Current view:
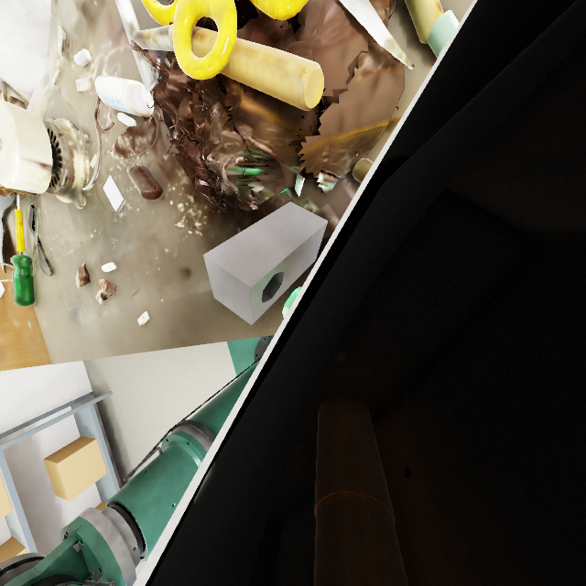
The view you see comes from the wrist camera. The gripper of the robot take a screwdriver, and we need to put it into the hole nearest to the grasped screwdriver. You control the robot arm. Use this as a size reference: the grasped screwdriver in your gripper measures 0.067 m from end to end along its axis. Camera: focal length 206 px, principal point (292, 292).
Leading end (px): (290, 298)
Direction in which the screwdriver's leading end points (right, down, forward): [-0.81, -0.54, 0.22]
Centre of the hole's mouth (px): (273, 287)
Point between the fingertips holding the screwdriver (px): (322, 311)
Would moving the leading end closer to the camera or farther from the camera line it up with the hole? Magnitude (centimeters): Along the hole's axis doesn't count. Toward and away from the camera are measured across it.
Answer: 0.07 cm closer
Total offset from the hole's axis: 0.08 cm
